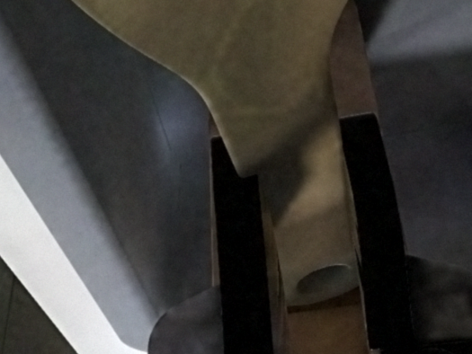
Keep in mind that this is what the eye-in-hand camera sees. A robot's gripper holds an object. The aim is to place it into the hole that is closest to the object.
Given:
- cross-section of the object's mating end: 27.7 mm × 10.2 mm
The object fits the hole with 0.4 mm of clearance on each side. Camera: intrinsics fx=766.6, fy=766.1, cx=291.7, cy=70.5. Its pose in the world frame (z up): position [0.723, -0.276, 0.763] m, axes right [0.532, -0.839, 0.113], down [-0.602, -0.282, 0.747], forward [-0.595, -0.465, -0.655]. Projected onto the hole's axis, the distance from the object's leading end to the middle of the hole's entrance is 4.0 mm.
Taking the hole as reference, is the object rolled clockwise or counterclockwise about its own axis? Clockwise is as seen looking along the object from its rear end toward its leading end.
counterclockwise
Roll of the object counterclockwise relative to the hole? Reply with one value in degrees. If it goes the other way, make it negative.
+10
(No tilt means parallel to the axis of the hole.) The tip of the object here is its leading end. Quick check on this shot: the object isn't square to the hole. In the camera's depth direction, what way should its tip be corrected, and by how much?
Toward the camera, 6°
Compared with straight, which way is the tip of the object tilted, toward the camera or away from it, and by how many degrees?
Away from the camera, 6°
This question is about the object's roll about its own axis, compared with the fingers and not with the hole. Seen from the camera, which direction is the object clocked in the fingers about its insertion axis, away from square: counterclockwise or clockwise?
counterclockwise
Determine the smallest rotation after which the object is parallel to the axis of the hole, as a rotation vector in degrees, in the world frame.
[-4, 5, -3]
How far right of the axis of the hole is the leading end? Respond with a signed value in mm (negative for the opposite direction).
+3.6
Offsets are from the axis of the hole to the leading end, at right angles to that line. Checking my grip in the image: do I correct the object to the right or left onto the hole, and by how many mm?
Left, 3.6 mm
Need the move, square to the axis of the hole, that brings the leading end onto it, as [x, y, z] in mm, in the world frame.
[-2.2, 2.9, -0.1]
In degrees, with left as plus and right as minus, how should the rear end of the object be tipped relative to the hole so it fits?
-3°
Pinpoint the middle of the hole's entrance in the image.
(310, 288)
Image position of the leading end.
(324, 280)
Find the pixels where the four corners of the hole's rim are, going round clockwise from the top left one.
(251, 275), (365, 261), (372, 303), (253, 317)
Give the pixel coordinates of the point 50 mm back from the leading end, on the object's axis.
(300, 190)
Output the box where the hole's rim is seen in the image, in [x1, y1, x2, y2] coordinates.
[251, 261, 372, 317]
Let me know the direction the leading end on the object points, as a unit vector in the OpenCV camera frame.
[0.12, 0.56, 0.82]
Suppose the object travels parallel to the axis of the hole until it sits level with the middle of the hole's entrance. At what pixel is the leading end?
(325, 287)
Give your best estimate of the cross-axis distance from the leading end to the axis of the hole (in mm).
3.6 mm
